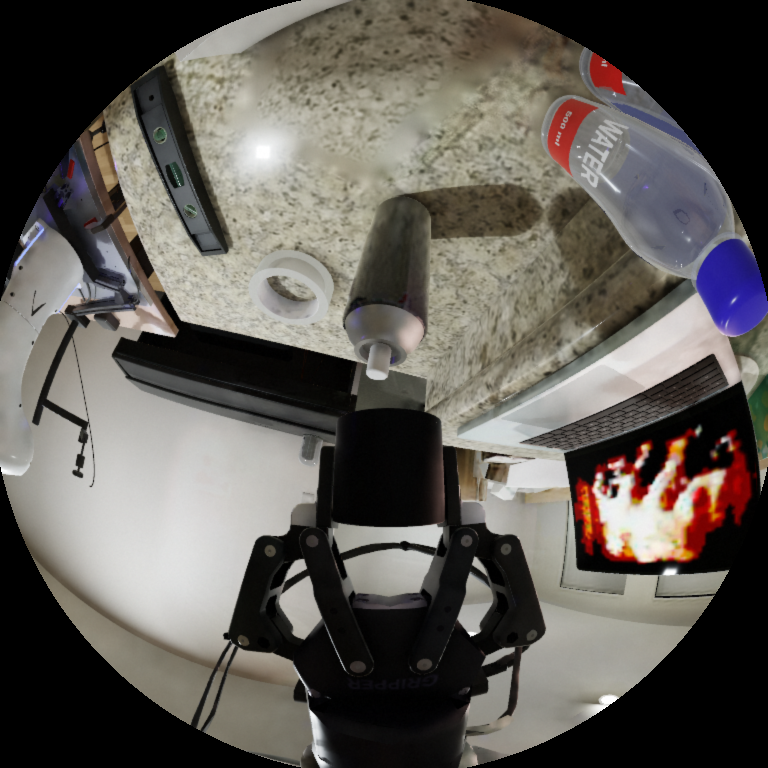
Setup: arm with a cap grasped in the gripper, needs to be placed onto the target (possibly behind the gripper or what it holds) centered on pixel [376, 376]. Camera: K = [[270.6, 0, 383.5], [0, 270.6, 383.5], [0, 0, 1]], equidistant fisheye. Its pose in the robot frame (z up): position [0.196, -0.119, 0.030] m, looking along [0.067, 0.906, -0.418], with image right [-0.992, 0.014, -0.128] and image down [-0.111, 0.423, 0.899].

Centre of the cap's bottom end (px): [389, 425]
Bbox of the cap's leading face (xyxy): [336, 407, 441, 437]
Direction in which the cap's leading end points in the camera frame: [0.02, -0.91, 0.42]
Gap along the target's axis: 26.8 mm
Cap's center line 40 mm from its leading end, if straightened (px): [378, 506]
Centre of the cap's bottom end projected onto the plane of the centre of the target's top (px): [395, 376]
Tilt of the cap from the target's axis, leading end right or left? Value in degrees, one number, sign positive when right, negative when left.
-6
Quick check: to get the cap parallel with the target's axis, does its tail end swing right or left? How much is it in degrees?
Left, 6°
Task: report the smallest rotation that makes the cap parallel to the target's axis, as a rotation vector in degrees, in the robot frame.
[0, 6, 0]
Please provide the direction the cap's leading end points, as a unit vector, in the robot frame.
[0.11, 0.00, -0.99]
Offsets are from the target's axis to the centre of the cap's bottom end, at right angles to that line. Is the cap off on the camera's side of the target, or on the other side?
the camera's side
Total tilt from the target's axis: 6°
